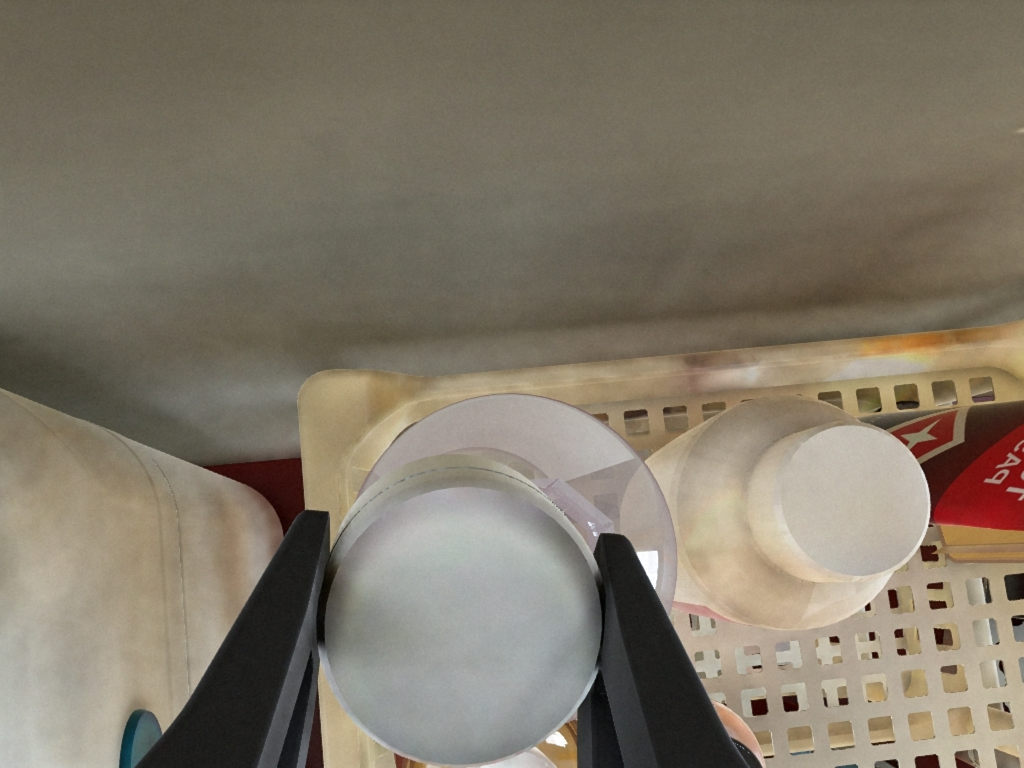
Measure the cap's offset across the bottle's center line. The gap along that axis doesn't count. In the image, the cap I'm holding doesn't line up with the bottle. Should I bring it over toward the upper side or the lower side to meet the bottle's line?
upper
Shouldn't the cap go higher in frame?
Yes
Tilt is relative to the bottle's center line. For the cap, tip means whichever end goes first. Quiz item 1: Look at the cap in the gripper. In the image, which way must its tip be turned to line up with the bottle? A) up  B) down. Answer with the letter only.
B
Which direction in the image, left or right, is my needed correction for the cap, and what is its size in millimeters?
Right, 12 mm
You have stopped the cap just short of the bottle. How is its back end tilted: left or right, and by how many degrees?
Right, 2°
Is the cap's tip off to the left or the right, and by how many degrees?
The left, 2°
